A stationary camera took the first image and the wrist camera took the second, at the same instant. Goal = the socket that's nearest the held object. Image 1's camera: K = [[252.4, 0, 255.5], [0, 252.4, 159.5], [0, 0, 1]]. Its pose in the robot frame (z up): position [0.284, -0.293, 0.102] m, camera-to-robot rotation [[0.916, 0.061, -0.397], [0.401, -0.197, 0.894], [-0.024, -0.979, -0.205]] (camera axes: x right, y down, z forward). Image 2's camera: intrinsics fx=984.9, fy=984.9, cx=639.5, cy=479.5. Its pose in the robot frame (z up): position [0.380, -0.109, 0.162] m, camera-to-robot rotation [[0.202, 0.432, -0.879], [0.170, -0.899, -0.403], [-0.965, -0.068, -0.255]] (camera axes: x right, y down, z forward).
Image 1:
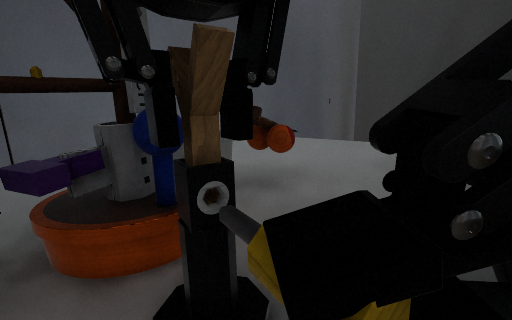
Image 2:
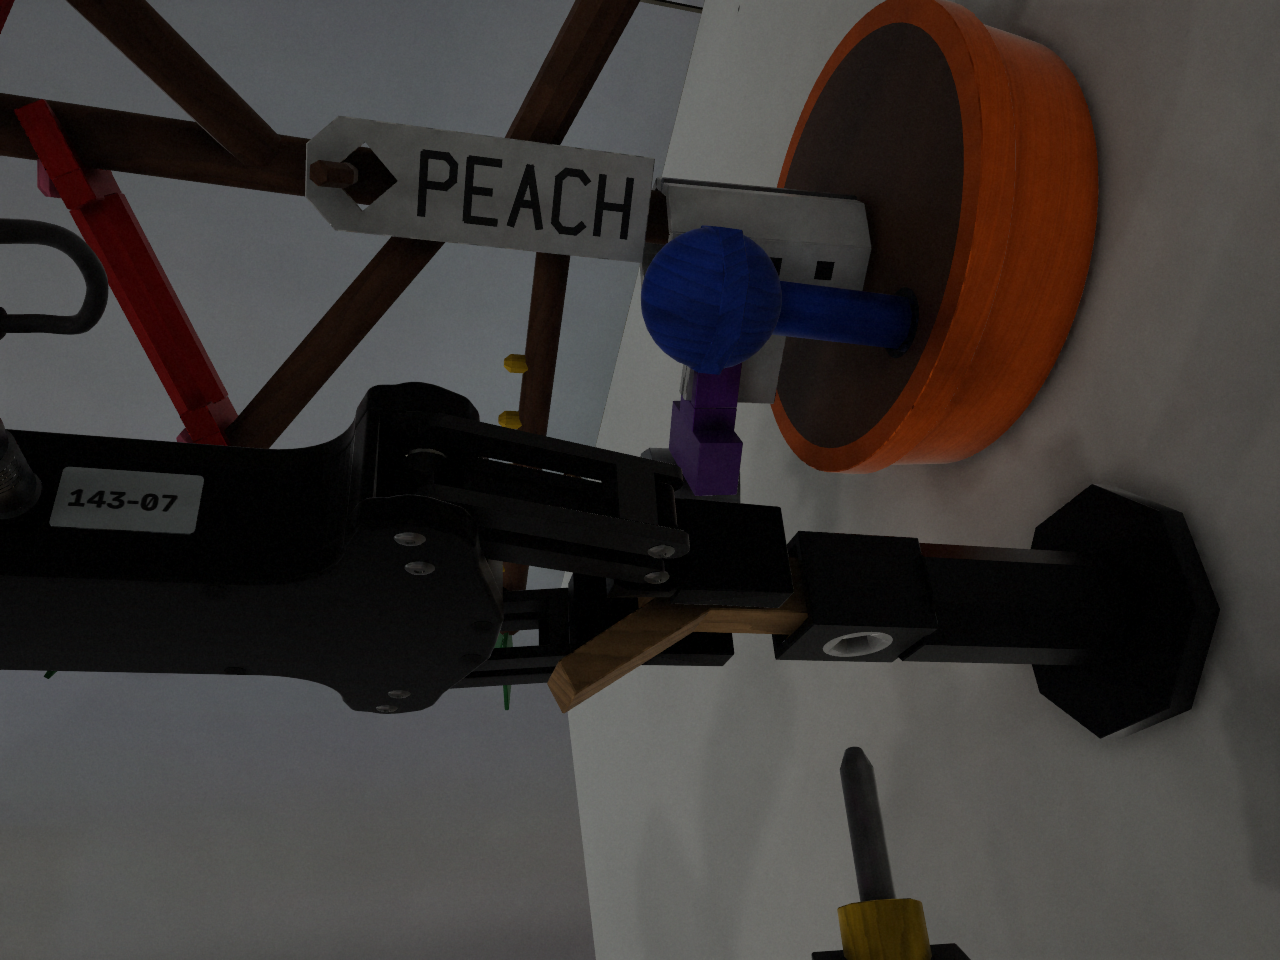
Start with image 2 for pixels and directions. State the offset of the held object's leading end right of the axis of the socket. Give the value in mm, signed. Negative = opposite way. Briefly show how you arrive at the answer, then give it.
Leading end at (853, 748), socket at (857, 644)
Gap along the axis ≈ 19.6 mm
Pushed straight in, it lands at (836, 652)
Its miss has a component of 22.5 px left
Scale that way ≈ 5.0 px/mm
Offset = 22.5 / 5.0 = 4.5 mm
Final answer: -4.5

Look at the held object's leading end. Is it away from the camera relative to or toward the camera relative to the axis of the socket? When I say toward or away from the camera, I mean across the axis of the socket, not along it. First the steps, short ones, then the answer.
Image 2: leading end at (853, 748), socket at (857, 644)
Image 1: leading end at (222, 210), socket at (213, 197)
Let g be the gap along the axis, d the offset away from image 2's camera, and s the offset to the right in image 2
s ≈ -4.5 mm
In image 2 it looks 19.5 mm out along the axis: 0.95 g + 0.32 d = 19.5
In image 1 it looks 1.5 mm across the axis (down is positive): 0.96 d + 0.29 s = 1.5
Solving: g = 19.5 mm, d = 2.9 mm
Final answer: away

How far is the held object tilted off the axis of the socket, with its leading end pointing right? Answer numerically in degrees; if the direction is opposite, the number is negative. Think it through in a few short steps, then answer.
Leading end at (853, 748)
30 mm back along its center line: (880, 914)
If it were straight, that would be at (882, 914)
The difference has a component of 1.7 px left
At about 5.65 px/mm, that's 1.7 / 5.65 = 0.3 mm
Its back end leans asin(0.3 / 30) = 1° that way, so its leading end points right
Final answer: 1

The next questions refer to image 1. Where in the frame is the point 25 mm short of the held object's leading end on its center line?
(265, 242)

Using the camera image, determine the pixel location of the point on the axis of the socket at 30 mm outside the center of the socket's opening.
(251, 225)

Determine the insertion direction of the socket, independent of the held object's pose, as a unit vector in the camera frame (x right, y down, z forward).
[-0.53, -0.16, 0.83]

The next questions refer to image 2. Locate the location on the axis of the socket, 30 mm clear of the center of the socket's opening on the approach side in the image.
(886, 797)

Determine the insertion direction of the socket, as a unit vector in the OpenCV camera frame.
[-0.07, -0.87, 0.50]

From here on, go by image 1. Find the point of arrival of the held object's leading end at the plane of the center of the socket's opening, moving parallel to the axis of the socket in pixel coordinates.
(202, 194)

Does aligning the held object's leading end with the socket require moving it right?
yes

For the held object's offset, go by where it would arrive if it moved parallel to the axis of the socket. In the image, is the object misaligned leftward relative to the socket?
Yes
